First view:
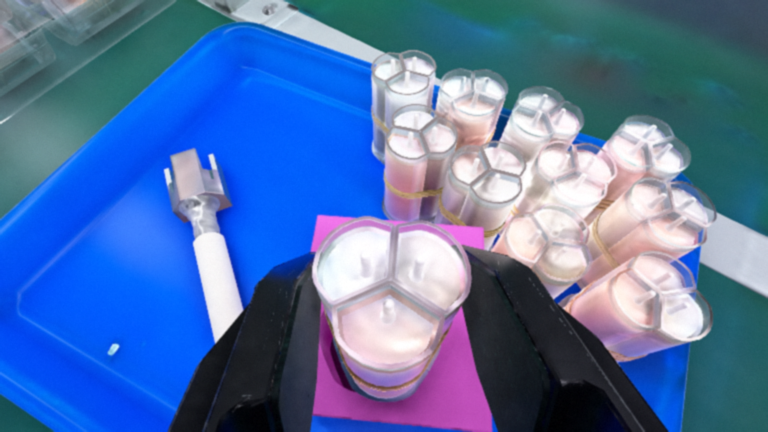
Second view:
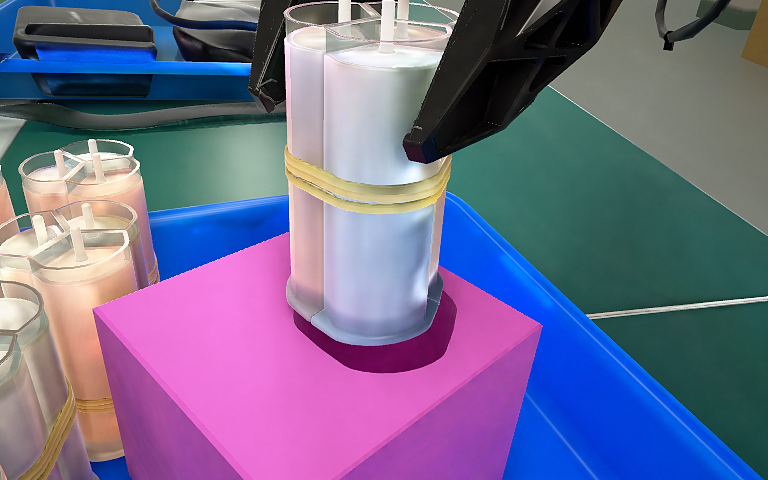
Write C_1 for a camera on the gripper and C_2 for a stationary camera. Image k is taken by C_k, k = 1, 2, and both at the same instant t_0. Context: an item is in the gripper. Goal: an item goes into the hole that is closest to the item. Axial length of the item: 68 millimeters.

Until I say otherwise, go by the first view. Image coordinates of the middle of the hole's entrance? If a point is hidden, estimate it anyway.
(369, 334)
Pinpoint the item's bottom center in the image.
(386, 342)
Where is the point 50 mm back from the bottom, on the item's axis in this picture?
(389, 299)
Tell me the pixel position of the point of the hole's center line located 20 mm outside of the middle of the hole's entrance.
(367, 322)
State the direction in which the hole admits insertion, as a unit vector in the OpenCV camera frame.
[0.00, 0.48, 0.88]
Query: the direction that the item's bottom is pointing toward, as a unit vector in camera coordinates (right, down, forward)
[-0.01, 0.50, 0.87]
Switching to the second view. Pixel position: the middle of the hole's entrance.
(377, 313)
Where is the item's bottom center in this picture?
(367, 292)
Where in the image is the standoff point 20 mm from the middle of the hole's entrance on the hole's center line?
(384, 241)
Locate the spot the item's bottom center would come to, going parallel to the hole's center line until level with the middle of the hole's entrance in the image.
(366, 297)
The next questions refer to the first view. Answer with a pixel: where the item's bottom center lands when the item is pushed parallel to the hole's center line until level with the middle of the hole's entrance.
(386, 343)
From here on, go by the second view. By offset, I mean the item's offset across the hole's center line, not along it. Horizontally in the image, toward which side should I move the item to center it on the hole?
The right.
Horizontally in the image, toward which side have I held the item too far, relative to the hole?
The left.
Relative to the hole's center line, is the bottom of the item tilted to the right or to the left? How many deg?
right, 1°
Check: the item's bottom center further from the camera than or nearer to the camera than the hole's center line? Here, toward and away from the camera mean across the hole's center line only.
further
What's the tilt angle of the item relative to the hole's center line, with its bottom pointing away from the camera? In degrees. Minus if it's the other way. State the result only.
1
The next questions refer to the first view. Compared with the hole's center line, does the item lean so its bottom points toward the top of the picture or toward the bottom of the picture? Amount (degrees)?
down, 1°
